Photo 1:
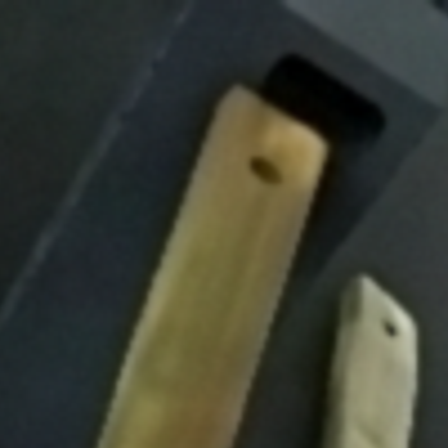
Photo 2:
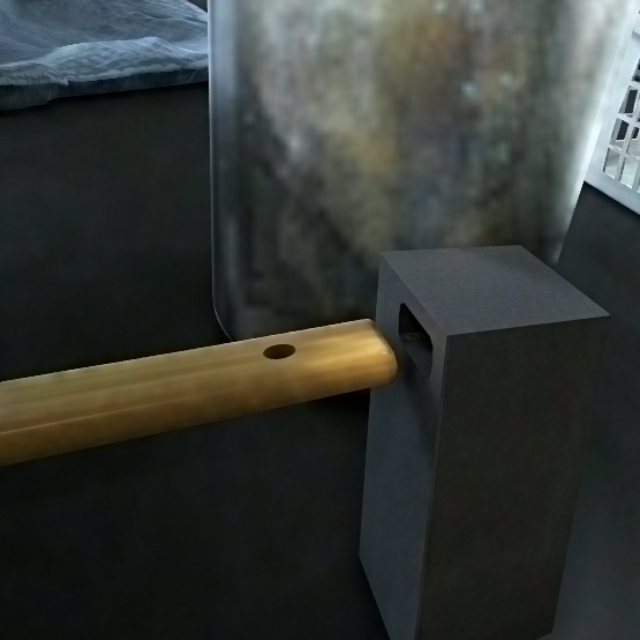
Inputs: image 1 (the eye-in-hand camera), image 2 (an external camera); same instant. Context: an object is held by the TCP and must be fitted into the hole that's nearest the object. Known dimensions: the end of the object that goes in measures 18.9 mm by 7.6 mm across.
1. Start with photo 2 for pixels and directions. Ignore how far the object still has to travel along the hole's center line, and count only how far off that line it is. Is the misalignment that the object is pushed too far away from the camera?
Yes

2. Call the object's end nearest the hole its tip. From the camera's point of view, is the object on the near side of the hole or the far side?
The far side.

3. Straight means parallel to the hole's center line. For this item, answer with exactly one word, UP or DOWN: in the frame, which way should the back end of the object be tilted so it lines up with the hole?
UP

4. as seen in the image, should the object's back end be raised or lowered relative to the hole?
it should be raised.

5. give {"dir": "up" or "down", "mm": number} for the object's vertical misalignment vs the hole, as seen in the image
{"dir": "down", "mm": 1}

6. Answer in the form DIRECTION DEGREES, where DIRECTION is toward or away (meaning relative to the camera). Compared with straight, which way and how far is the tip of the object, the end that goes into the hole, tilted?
toward 2

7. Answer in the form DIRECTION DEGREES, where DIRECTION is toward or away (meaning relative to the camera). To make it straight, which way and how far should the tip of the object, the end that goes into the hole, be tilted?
away 2

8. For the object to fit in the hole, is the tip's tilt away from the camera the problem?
No
